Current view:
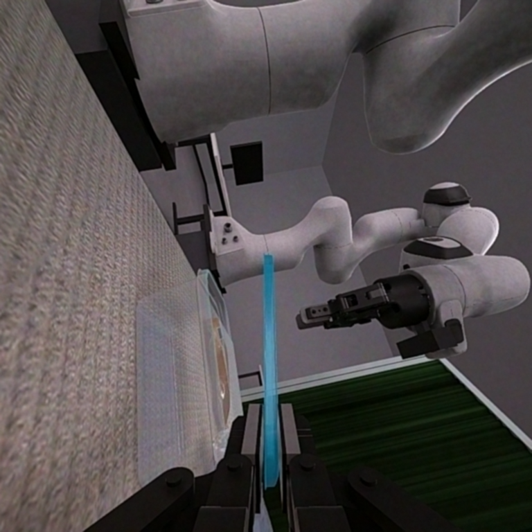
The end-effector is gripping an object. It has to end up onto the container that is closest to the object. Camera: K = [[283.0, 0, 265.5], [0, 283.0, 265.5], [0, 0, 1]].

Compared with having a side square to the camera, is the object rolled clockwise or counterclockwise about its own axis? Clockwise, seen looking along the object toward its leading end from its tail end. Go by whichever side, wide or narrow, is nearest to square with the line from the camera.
clockwise
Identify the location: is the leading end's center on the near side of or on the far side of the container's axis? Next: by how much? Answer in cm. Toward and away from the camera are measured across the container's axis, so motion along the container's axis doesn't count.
Unclear from this view: probably between 3.6 cm to the near side and 0.8 cm to the near side. I'd look again from closer, or from another side.
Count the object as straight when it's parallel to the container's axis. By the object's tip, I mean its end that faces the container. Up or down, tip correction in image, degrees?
Down 11°
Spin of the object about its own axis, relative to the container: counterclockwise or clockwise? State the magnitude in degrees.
clockwise, 17°
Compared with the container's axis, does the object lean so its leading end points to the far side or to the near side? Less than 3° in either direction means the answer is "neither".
neither
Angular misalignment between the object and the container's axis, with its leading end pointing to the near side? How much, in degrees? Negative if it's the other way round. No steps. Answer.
0
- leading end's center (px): (264, 363)
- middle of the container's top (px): (229, 370)
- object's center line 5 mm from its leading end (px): (271, 363)
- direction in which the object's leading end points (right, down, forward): [-1.00, 0.01, 0.00]
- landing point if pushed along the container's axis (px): (226, 371)
